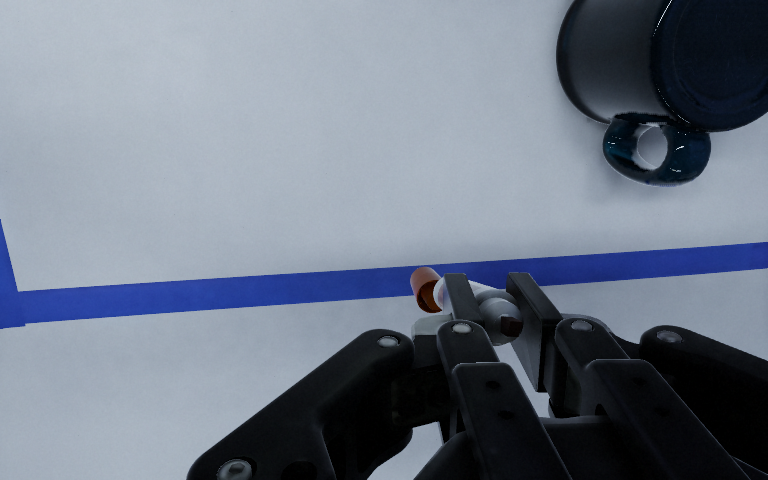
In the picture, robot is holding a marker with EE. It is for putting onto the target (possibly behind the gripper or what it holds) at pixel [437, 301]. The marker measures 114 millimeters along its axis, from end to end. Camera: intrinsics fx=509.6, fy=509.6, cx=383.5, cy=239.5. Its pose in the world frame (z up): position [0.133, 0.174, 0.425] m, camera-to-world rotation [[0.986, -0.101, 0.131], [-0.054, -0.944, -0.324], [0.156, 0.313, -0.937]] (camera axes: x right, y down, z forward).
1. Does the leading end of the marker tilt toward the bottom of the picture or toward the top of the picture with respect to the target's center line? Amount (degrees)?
20° down
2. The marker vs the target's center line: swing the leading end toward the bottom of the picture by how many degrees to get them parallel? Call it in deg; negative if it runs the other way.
-20
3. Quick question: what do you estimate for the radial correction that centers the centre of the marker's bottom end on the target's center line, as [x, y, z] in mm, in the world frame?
[-5.9, -5.6, 0.0]
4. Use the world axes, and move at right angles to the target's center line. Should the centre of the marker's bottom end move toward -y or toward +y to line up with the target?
-y
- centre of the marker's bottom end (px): (451,293)
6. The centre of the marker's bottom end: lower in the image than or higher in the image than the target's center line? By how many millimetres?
5.9 mm higher
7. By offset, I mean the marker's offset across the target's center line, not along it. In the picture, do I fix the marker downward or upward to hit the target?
Fix it downward in the picture.
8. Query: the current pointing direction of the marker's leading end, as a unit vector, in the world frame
[0.12, -0.34, -0.93]
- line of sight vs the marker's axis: 9°
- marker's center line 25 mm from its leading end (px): (459,298)
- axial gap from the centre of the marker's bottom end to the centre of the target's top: 4.7 mm
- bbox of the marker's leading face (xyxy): [433, 275, 469, 311]
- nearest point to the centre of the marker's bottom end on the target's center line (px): (439,305)
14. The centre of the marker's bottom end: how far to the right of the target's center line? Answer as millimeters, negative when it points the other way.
5.6
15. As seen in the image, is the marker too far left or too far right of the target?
Too far right
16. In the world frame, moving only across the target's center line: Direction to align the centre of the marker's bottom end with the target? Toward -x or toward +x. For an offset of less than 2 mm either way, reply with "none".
-x
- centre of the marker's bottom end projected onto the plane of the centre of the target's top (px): (448,289)
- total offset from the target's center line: 8.1 mm
